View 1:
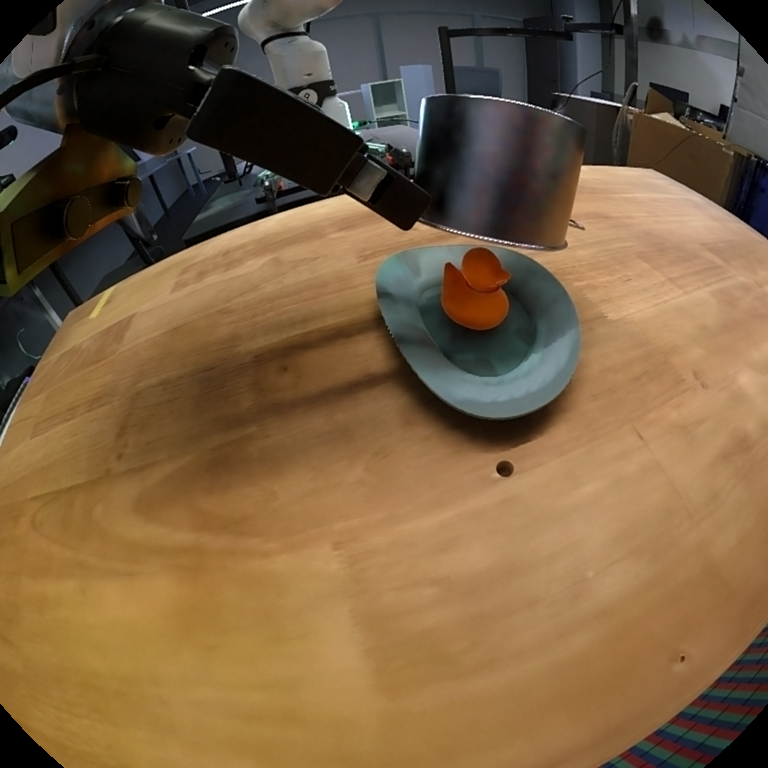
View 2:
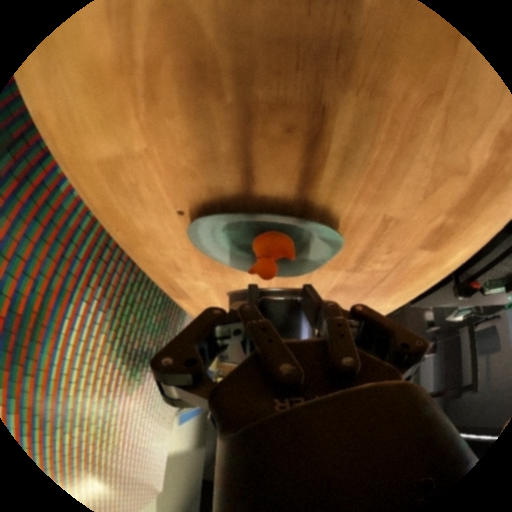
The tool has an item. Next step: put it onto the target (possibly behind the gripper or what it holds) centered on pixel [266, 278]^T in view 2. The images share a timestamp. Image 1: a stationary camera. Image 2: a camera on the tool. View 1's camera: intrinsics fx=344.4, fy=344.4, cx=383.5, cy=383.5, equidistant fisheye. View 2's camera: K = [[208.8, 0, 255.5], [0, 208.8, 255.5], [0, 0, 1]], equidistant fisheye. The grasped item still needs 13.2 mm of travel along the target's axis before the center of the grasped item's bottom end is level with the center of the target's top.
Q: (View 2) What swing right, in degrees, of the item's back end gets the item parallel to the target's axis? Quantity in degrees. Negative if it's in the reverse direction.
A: -6
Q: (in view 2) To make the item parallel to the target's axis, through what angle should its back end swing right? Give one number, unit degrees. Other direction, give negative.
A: -6
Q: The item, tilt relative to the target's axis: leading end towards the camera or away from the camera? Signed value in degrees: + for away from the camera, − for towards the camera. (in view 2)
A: -14
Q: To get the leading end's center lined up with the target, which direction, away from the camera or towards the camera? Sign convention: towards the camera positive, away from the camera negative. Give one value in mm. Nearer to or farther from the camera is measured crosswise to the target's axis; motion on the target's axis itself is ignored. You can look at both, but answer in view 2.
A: 8.9
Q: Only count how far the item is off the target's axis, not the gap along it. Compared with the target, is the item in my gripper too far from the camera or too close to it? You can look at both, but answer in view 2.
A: It's too far from the camera.
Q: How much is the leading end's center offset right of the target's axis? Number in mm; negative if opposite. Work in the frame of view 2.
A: 7.7
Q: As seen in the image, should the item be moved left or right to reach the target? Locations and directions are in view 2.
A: Left
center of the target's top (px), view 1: (480, 251)
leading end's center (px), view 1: (487, 223)
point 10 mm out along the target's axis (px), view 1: (480, 235)
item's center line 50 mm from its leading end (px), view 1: (500, 141)
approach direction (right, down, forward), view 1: [0.15, 0.64, 0.75]
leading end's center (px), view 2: (271, 293)
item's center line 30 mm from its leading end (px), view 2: (272, 321)
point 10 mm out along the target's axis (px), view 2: (265, 287)
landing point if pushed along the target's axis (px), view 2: (272, 282)
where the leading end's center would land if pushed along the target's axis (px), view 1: (487, 243)
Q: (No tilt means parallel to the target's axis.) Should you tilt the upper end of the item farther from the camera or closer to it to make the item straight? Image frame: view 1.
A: closer
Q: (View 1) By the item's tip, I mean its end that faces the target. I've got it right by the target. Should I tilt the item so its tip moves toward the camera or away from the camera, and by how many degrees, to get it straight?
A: Tip away from the camera, 12°
